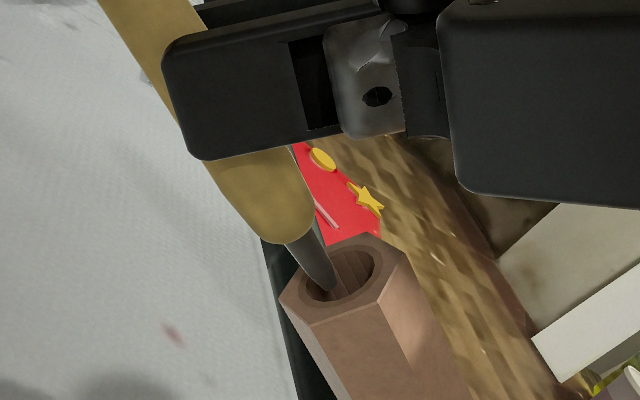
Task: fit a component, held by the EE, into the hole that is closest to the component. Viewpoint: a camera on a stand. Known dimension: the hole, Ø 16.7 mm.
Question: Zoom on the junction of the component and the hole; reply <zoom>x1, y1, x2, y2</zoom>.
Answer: <zoom>210, 120, 440, 350</zoom>
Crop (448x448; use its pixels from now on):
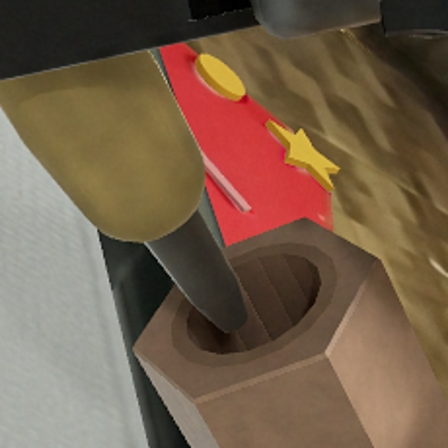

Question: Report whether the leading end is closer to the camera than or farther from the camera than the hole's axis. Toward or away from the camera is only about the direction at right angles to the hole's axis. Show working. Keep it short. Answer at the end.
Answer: Leading end at (235, 321), hole at (252, 302)
Gap along the axis ≈ 0.5 mm
Pushed straight in, it lands at (236, 325)
Its miss has a component of 12.4 px closer to the camera
Scale that way ≈ 5.02 px/mm
Offset = 12.4 / 5.02 = 2.5 mm
Final answer: Closer

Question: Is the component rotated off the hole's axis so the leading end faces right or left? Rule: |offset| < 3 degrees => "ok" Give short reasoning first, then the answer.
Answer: Leading end at (235, 321)
30 mm back along its center line: (101, 119)
If it were straight, that would be at (120, 110)
The difference has a component of 20.9 px left
At about 9.72 px/mm, that's 20.9 / 9.72 = 2.2 mm
Its rear end leans asin(2.2 / 30) = 4° that way, so its leading end points right
Final answer: Right
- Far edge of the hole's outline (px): (233, 267)
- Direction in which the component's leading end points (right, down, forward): [0.47, 0.75, 0.47]
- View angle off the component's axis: 56 degrees
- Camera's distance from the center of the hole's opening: 16.7 cm
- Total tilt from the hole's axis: 4 degrees
